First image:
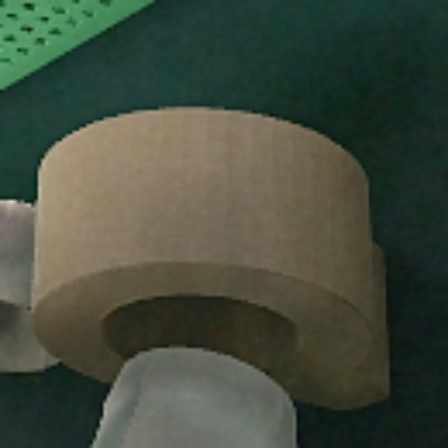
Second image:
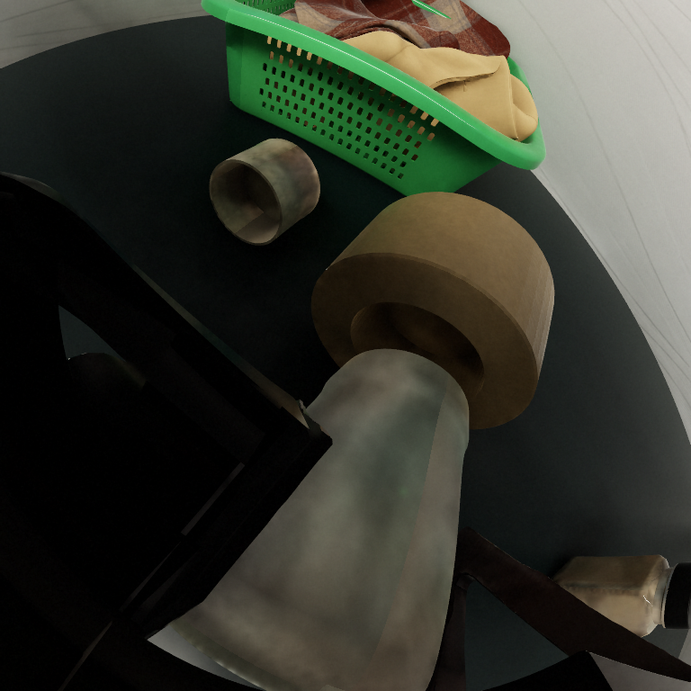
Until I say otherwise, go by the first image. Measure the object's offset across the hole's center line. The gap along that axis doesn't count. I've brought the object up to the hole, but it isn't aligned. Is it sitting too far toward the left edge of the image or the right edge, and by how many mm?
The right edge, 1.6 mm
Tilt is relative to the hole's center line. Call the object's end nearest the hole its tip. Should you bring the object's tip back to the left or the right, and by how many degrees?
The left, 10°
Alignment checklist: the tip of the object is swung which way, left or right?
right
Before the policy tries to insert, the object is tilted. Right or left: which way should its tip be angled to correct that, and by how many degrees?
Left, 10 degrees
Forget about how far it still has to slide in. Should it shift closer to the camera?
No
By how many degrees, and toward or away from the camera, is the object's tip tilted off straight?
11 degrees, away from the camera.
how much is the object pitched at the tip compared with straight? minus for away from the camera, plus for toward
-11°
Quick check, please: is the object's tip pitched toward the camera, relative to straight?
No
